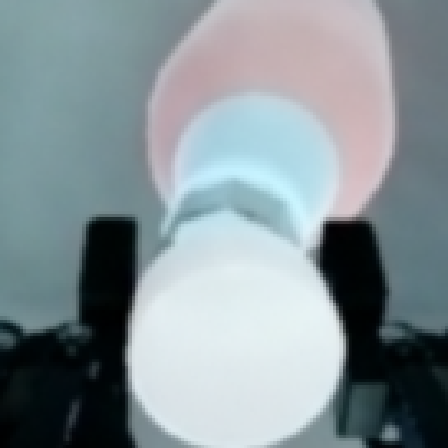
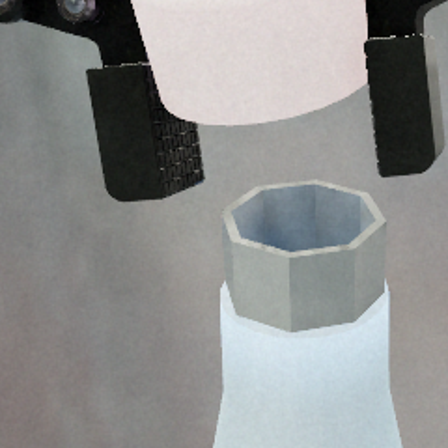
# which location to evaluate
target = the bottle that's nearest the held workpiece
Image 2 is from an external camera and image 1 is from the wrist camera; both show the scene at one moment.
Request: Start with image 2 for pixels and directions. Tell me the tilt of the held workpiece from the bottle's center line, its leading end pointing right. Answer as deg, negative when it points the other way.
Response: +10
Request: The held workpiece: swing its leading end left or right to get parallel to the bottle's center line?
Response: left
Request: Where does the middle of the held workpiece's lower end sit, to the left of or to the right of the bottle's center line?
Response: left
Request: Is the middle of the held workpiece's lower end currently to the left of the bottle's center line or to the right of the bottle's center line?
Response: left
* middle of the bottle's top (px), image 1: (223, 268)
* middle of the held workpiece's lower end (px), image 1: (230, 319)
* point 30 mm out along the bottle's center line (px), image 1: (196, 343)
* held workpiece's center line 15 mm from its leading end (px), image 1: (236, 356)
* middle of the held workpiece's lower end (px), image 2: (271, 75)
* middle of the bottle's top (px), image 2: (304, 215)
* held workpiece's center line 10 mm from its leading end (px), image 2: (254, 6)
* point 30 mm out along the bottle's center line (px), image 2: (299, 21)
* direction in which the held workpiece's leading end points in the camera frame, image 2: [0.10, 0.84, 0.53]
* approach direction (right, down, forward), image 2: [-0.07, 0.88, 0.48]
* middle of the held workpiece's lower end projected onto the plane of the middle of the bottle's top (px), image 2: (276, 216)
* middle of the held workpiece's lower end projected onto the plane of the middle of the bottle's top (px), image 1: (246, 265)
